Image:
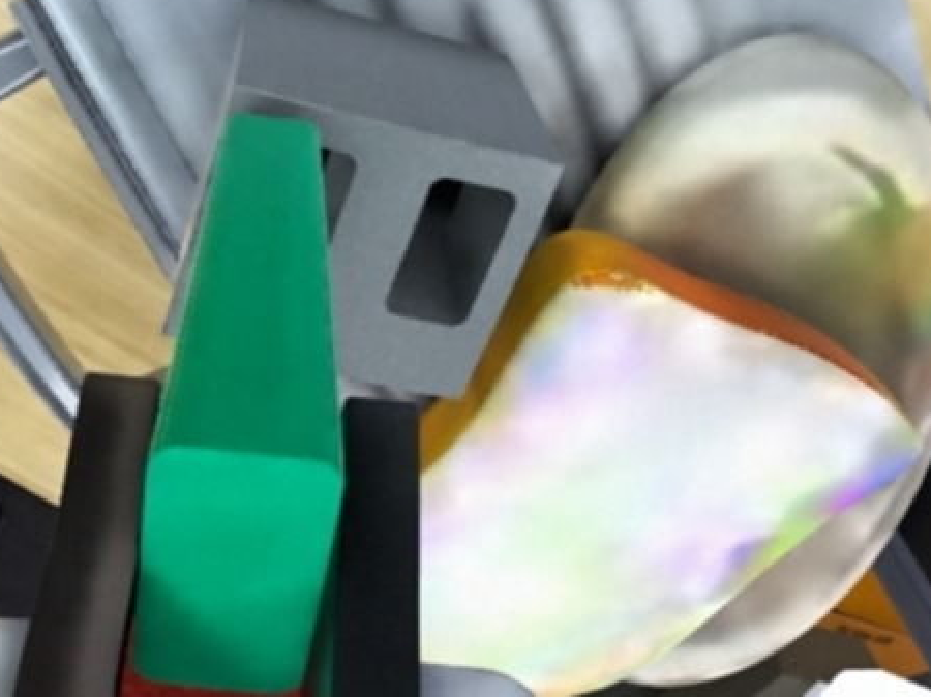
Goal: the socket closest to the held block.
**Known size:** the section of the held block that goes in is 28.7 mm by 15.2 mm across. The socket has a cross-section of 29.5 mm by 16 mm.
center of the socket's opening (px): x=290, y=218
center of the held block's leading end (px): x=263, y=199
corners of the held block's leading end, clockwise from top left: x=225, y=111, x=320, y=121, x=299, y=282, x=208, y=272
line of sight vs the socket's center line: 30°
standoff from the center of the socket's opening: 8 mm
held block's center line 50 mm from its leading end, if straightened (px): x=244, y=396
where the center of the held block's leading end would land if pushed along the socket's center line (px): x=265, y=177
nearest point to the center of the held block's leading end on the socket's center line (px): x=289, y=242
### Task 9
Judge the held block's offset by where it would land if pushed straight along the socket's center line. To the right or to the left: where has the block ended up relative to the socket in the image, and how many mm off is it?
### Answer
To the left, 5 mm
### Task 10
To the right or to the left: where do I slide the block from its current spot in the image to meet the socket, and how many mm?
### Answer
To the right, 5 mm
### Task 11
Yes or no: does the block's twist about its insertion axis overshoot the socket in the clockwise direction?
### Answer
No
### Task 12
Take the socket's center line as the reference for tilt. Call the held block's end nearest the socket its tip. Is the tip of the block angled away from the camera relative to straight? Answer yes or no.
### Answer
yes
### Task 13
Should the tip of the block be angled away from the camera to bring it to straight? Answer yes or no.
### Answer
no
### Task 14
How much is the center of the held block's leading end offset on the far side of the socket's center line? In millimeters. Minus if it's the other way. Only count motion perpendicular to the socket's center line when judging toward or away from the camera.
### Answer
-8
